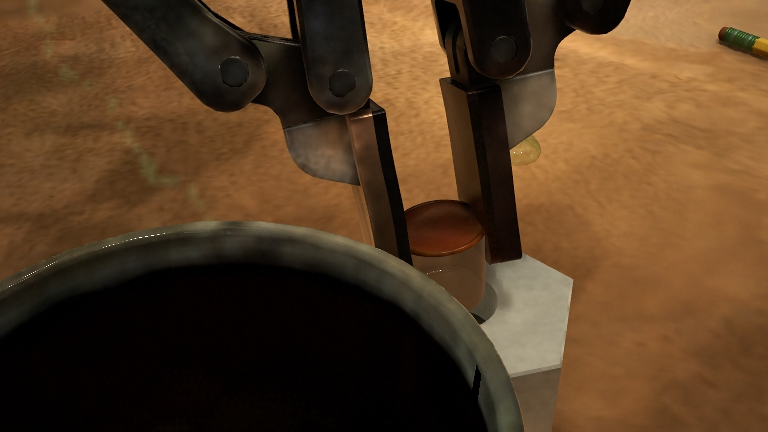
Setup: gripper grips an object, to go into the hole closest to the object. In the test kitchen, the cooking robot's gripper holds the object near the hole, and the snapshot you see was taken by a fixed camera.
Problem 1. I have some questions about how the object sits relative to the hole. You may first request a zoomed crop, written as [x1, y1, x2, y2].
[330, 180, 550, 400]
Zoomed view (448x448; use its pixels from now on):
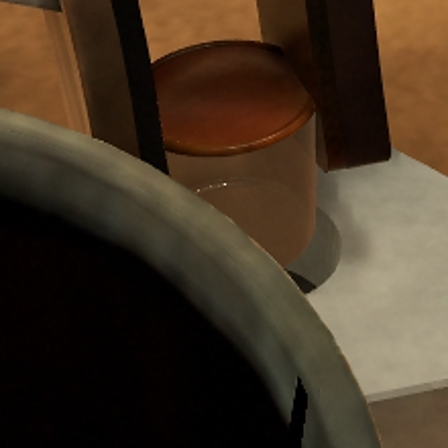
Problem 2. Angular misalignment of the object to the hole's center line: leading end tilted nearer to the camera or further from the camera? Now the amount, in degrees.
Nearer, 0.7°
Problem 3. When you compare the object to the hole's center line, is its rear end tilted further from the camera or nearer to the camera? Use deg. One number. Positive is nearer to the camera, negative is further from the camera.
-0.7
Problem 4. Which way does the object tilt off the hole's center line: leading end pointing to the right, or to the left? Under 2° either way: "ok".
Right
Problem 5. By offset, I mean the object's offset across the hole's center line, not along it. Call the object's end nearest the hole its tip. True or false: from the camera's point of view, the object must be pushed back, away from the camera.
True
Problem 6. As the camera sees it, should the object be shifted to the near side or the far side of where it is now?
the far side
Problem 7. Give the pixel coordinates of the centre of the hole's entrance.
x=252, y=243
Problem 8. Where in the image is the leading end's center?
x=233, y=232
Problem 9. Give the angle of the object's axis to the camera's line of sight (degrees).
51.1°
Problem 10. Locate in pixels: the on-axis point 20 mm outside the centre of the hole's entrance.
x=259, y=96
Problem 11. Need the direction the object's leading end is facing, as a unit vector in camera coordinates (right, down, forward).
[0.11, 0.83, 0.55]
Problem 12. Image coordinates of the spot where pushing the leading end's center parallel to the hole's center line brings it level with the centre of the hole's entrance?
x=233, y=247
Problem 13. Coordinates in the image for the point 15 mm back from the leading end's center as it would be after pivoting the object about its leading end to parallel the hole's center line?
x=238, y=122
